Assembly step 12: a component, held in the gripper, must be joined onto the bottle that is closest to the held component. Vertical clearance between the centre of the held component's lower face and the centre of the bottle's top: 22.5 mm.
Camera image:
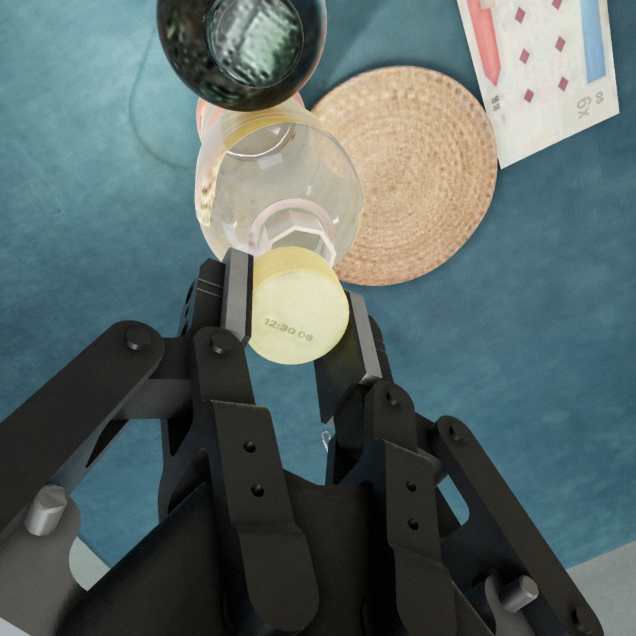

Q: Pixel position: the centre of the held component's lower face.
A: (288, 293)
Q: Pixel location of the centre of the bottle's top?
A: (299, 260)
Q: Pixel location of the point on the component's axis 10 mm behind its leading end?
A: (293, 308)
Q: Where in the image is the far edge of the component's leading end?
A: (301, 334)
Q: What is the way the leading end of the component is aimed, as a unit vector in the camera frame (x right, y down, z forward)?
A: [-0.19, -0.47, 0.86]
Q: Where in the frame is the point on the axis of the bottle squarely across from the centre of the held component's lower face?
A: (311, 292)
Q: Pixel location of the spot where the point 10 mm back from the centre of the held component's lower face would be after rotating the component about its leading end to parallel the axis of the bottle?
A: (292, 310)
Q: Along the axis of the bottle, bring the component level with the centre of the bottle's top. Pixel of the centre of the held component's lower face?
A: (278, 260)
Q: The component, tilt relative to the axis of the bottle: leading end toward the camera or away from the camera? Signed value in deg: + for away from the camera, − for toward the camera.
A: 2
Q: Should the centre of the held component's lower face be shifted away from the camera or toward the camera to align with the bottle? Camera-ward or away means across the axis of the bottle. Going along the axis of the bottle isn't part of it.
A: Away
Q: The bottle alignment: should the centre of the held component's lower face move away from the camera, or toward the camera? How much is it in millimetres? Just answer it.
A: 2.3 mm away
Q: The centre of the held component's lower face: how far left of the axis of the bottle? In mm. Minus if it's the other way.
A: 6.6
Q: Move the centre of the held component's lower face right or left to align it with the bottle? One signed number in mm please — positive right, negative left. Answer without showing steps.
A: 6.6
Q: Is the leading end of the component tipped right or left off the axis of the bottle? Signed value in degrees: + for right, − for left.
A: -1
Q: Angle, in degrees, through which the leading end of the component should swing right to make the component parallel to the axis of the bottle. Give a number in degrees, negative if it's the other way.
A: 1
